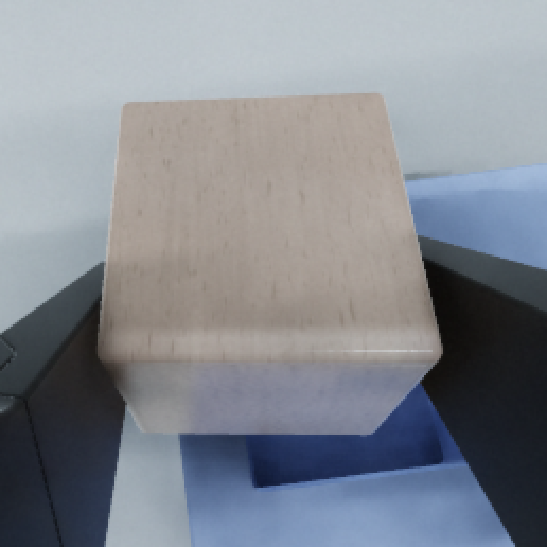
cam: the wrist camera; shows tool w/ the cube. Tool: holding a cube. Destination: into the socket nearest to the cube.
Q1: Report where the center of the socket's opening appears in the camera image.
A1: (344, 353)
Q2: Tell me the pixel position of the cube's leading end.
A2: (249, 321)
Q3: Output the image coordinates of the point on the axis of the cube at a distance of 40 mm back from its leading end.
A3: (256, 224)
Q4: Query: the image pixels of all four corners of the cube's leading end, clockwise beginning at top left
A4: (149, 230), (343, 226), (375, 436), (138, 434)
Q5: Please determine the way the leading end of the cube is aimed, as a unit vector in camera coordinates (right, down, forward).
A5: [0.08, 0.55, 0.83]
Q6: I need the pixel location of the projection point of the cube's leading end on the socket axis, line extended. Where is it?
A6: (356, 343)
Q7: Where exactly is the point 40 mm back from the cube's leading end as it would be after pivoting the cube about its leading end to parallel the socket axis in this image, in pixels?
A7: (265, 261)
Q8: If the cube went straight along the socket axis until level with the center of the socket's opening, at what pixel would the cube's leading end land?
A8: (246, 333)
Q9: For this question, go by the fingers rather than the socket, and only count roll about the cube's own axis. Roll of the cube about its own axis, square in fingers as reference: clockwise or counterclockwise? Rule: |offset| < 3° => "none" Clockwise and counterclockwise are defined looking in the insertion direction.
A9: Clockwise
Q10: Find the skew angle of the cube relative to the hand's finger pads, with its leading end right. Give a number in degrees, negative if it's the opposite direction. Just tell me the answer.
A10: 0
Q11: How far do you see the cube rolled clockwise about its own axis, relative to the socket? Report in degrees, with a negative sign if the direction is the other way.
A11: 8
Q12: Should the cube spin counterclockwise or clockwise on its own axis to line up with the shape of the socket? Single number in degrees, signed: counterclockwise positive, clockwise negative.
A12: 8
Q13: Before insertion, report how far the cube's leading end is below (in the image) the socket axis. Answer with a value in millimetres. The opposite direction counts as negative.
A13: -4.8
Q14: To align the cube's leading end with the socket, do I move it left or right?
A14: Right
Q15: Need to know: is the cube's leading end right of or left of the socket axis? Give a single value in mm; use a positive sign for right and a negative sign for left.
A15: -21.7
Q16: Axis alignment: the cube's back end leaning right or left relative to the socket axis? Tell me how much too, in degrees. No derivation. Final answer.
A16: Left, 1°
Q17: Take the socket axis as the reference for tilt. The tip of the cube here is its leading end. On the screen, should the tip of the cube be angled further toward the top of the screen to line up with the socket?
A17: Yes
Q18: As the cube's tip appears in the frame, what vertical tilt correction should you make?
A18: Tip tilted up
